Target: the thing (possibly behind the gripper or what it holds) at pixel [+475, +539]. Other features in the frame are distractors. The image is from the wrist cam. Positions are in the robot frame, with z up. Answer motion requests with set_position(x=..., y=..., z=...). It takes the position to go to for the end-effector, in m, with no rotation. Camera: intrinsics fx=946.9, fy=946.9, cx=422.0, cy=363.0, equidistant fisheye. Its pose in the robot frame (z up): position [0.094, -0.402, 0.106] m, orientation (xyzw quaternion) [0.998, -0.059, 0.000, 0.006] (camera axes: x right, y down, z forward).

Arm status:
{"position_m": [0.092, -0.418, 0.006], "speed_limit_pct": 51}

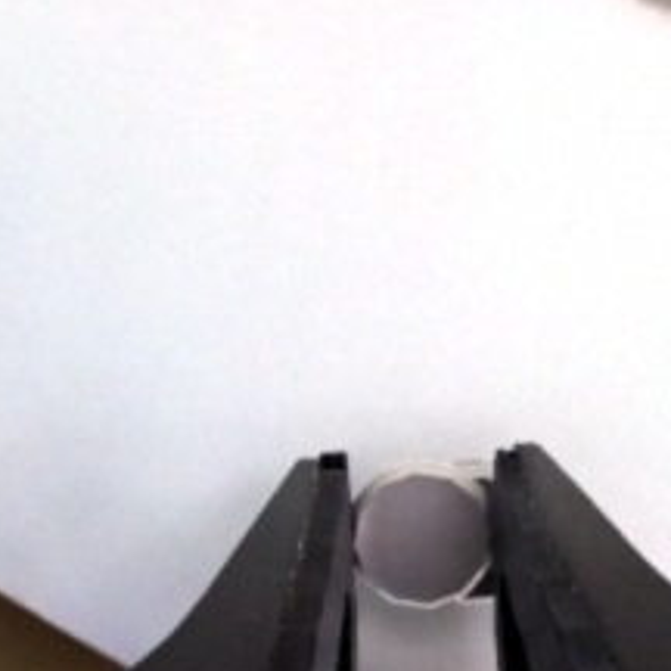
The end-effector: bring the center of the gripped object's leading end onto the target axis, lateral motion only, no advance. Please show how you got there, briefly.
Now at [0.092, -0.418, 0.006]
Move by [0.006, -0.002, 0.000]
x: 0.092 + 0.006 = 0.098
y: -0.418 - 0.002 = -0.420
z: 0.006 + 0.000 = 0.006
Answer: set_position(x=0.098, y=-0.420, z=0.006)
